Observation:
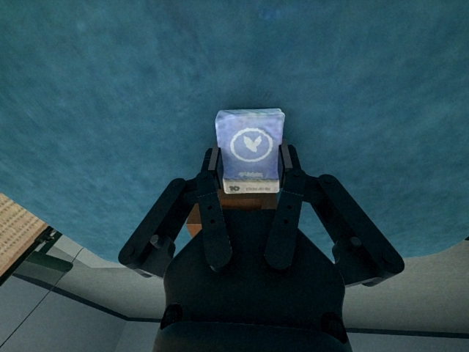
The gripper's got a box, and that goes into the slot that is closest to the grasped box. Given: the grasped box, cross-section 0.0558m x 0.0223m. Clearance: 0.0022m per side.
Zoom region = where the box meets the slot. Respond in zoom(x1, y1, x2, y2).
zoom(200, 100, 370, 270)
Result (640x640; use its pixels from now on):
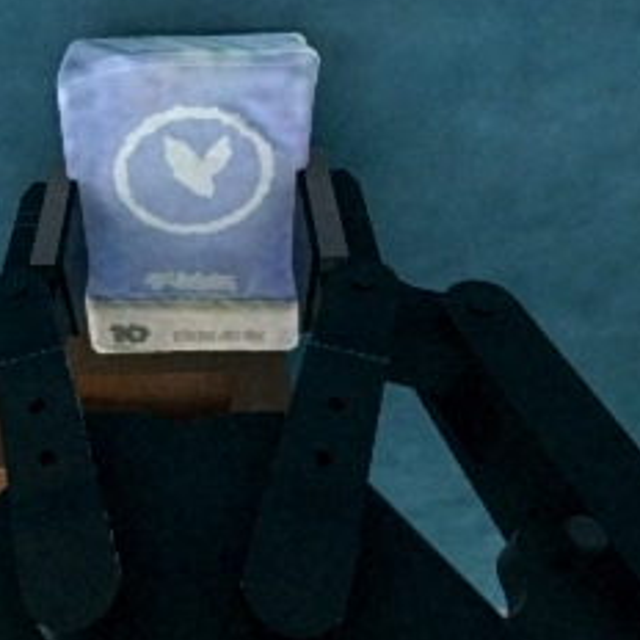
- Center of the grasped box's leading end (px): [191, 330]
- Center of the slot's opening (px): [132, 407]
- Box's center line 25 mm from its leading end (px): [188, 251]
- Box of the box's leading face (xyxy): [94, 310, 294, 356]
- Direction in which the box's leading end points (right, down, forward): [0.07, 0.83, 0.55]
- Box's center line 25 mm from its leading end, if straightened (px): [186, 258]
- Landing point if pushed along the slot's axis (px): [195, 399]

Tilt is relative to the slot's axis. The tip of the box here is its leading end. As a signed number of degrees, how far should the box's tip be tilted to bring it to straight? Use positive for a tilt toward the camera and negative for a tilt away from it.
-7.3°

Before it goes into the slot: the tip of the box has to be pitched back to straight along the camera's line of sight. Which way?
Away from the lens

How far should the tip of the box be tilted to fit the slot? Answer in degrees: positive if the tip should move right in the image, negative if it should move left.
+1.8°

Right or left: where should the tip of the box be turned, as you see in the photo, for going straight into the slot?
right

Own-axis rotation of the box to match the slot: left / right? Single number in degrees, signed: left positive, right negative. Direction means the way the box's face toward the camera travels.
0.2
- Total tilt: 7.6°
